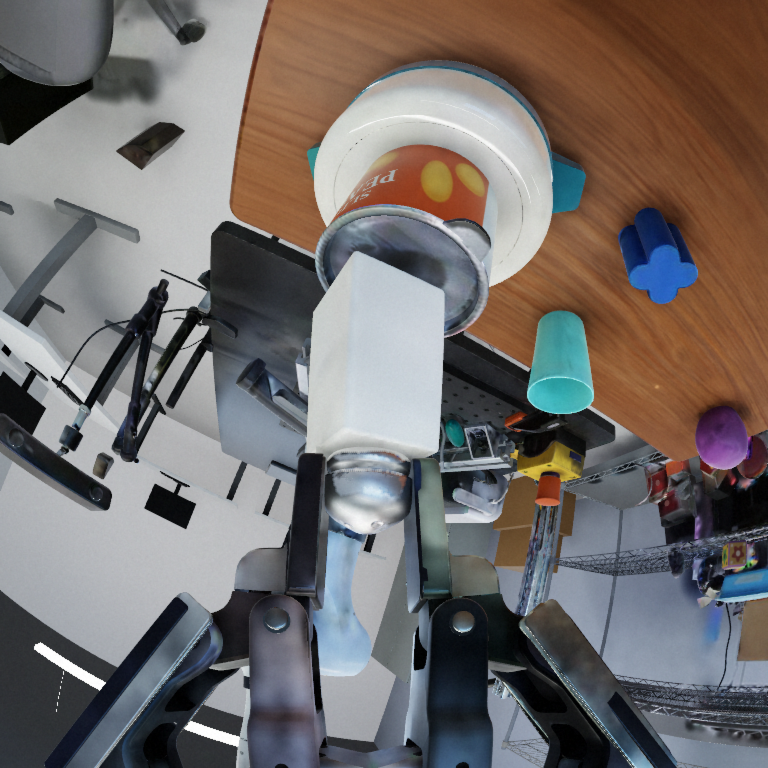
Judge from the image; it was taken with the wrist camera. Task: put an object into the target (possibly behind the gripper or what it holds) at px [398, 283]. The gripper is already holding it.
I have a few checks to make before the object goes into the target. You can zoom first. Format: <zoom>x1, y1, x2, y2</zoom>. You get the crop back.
<zoom>120, 40, 580, 500</zoom>
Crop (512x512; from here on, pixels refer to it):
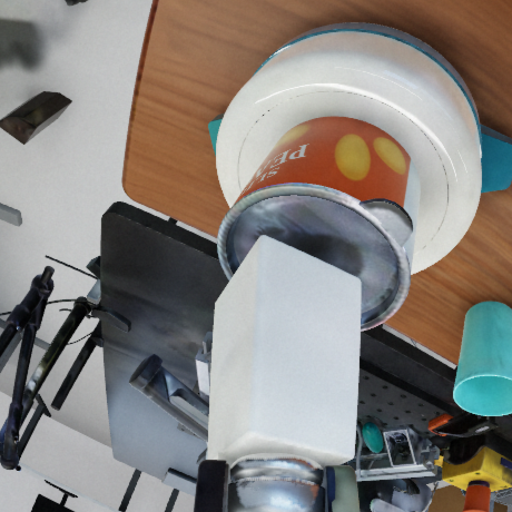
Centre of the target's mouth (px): [309, 271]
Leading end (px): [285, 289]
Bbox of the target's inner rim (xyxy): [225, 196, 398, 328]
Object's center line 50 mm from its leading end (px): [279, 434]
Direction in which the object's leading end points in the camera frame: [0.02, -0.86, 0.51]
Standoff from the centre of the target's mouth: 7.2 mm
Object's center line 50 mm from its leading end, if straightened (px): [230, 427]
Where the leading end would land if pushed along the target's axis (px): [291, 274]
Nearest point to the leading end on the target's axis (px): [303, 286]

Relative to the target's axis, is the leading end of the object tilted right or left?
Left

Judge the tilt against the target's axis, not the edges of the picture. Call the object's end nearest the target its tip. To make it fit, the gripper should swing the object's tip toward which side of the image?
Right

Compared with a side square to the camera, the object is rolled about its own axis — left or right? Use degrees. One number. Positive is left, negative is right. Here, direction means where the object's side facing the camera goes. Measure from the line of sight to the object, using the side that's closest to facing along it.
-28

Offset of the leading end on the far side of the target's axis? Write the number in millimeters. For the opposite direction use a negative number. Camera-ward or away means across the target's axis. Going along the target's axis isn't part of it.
4.7

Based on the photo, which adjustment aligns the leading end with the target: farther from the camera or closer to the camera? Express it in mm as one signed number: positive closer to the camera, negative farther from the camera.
4.7

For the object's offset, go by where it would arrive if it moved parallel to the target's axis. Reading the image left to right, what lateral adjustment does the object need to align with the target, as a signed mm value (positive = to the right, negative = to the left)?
+5.0 mm

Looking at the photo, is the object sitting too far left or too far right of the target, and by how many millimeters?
Too far left, 5.0 mm

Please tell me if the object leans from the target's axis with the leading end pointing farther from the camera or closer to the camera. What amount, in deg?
Farther, 4°

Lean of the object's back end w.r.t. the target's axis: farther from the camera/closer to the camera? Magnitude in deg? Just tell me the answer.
Closer, 4°
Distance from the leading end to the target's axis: 6.8 mm
